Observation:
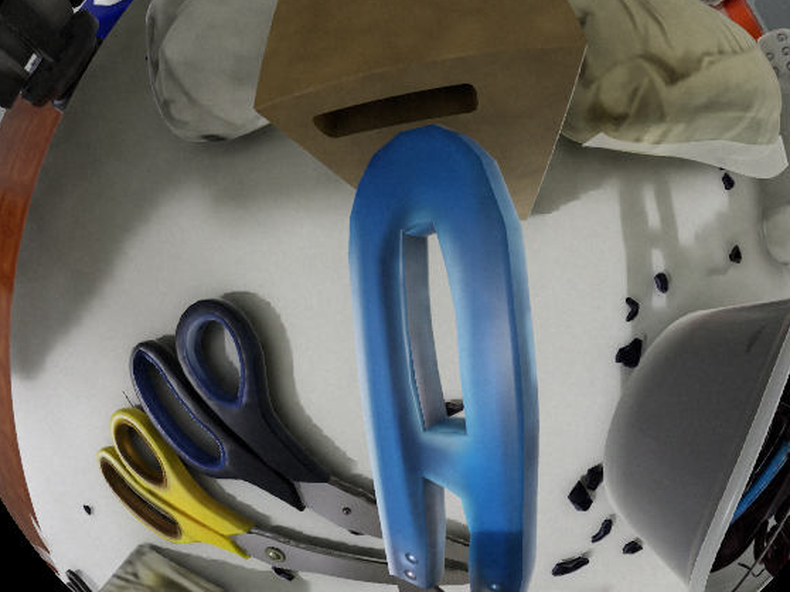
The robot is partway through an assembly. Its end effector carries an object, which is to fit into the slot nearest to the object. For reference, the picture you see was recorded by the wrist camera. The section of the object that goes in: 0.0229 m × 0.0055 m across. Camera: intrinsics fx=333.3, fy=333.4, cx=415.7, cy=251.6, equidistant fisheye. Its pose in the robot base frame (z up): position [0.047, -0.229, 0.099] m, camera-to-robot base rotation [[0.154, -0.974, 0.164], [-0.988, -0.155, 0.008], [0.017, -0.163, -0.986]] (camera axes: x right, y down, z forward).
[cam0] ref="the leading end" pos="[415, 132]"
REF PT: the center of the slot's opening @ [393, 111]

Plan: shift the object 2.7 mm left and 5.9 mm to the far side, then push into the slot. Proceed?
Not yet. Tilt the object's back end 3.5° to the near side, pivoting on its leading end. Twist it 24.2° clockwise, as seen from its back end. Then make that move, and push it straight in.
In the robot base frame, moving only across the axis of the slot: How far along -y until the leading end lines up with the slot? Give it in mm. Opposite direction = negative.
-2.6
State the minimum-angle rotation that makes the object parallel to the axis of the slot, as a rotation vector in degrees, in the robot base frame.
[-1, 3, -1]
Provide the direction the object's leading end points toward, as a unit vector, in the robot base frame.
[0.97, 0.24, 0.06]
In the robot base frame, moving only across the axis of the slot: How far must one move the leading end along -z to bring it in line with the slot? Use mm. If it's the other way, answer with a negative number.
5.9
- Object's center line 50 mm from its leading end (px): [449, 511]
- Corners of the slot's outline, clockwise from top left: [307, 118], [475, 82], [479, 111], [329, 139]
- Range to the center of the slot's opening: 5.2 cm
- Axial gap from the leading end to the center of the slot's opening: 7.4 mm
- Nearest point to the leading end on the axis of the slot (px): [396, 154]
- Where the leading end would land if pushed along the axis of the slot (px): [411, 87]
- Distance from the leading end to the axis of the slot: 6.5 mm
